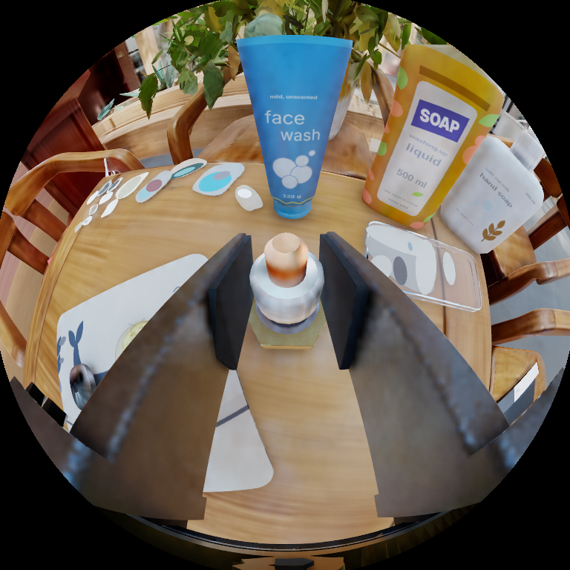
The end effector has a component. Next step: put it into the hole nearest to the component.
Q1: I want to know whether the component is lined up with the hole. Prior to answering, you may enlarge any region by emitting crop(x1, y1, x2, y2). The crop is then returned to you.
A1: crop(170, 190, 350, 370)
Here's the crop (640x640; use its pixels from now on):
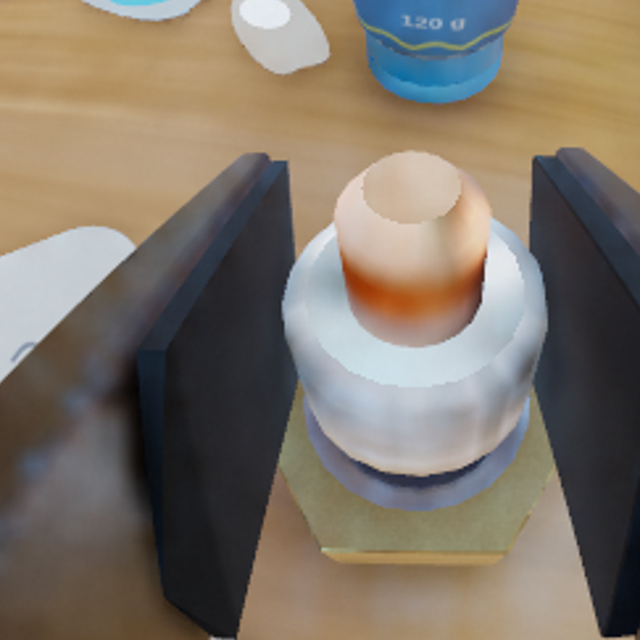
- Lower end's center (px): (417, 367)
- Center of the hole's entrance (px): (416, 397)
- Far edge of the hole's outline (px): (413, 313)
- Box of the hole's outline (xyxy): [326, 314, 507, 487]
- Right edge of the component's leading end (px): (531, 363)
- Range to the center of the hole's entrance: 12.8 cm
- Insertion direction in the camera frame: [0.02, 0.37, 0.93]
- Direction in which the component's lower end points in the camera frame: [0.03, 0.51, 0.86]
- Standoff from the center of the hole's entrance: 31.2 mm
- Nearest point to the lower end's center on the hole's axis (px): (414, 332)
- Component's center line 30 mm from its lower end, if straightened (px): (414, 265)
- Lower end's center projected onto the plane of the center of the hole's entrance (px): (419, 426)
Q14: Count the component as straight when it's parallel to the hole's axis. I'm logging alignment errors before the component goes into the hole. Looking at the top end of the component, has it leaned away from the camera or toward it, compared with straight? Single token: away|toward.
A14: away
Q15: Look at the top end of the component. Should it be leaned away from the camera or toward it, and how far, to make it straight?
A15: Toward the camera, 8.7 degrees
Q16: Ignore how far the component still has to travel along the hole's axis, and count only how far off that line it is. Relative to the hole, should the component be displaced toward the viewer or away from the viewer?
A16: Away from the viewer
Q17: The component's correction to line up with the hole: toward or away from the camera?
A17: Away
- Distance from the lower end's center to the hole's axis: 5.2 mm
